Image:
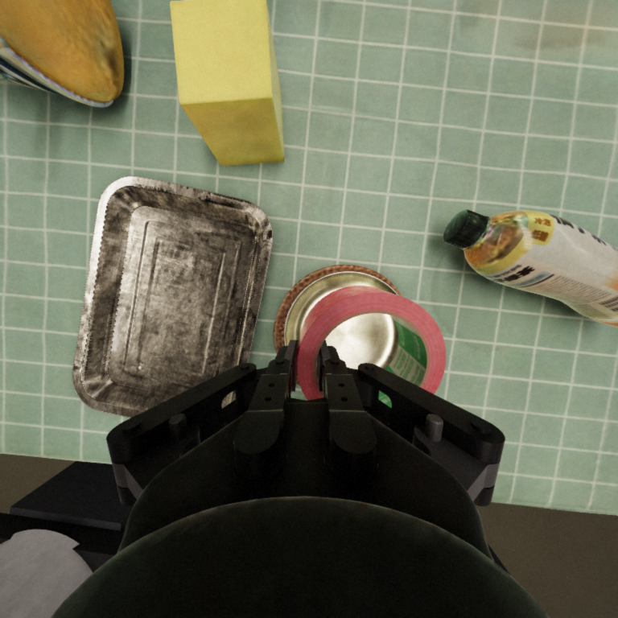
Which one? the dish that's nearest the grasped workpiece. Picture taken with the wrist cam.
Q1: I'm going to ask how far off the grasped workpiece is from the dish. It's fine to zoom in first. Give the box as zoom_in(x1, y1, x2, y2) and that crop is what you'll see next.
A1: zoom_in(210, 210, 460, 460)
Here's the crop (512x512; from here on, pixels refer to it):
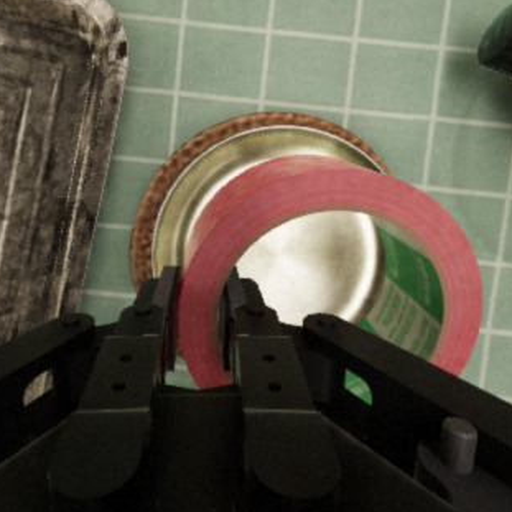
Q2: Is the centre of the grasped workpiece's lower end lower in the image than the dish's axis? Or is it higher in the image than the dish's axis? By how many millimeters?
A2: higher, 1 mm
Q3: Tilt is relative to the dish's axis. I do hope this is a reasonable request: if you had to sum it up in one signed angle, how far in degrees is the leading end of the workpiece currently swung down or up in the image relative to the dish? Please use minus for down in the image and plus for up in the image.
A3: +10°
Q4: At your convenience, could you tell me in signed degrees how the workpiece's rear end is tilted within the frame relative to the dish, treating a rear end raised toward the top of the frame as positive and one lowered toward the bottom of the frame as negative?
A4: -10°
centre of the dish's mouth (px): (283, 258)
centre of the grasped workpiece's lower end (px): (299, 271)
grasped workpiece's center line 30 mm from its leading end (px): (318, 303)
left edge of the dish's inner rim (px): (155, 258)
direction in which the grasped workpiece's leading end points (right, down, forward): [0.00, -0.22, 0.97]
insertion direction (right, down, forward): [0.01, -0.06, 1.00]
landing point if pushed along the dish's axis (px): (283, 256)
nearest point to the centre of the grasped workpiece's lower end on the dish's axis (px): (298, 274)
